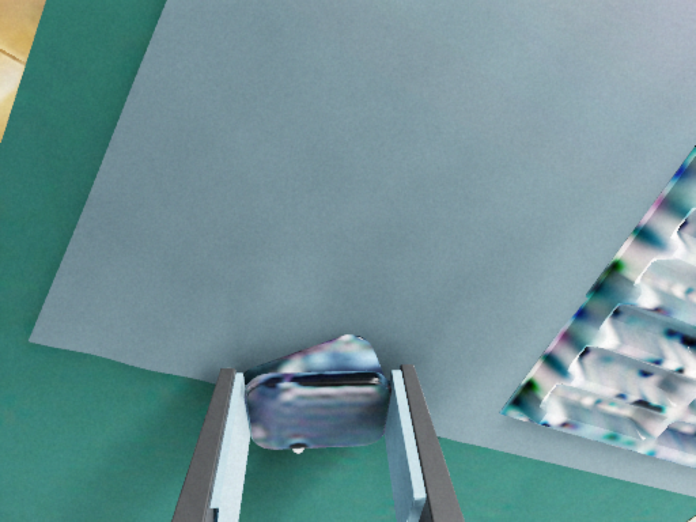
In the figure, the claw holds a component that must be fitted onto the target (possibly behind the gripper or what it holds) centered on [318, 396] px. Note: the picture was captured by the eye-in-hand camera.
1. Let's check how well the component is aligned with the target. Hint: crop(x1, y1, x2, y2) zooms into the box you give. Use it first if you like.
crop(210, 222, 510, 522)
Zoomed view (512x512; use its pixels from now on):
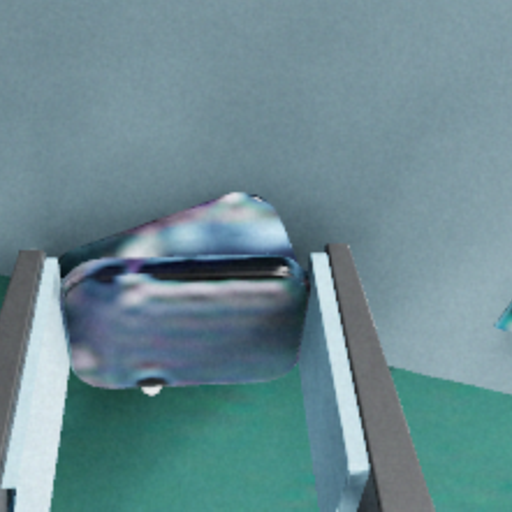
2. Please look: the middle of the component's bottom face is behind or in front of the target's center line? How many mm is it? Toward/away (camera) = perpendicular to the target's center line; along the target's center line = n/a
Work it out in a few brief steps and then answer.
Leading end at (186, 314), target at (185, 298)
Gap along the axis ≈ 4.1 mm
Pushed straight on, it lands at (186, 299)
Its miss has a component of 0.8 px away from the viewer
Scale that way ≈ 3.84 px/mm
Offset = 0.8 / 3.84 = 0.2 mm
Answer: 0.2 mm behind
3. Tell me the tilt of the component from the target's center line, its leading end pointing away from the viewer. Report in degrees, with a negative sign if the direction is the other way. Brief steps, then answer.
If it were straight, the component would be seen about 45° from end-on
It's seen about 55° from end-on
Its tail end leans 55 - 45 = 10° away from the viewer, so its leading end points toward the viewer
Answer: -10
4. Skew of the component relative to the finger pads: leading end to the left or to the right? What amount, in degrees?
0 degrees
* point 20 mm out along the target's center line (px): (188, 382)
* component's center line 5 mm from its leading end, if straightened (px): (187, 334)
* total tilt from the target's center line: 10 degrees
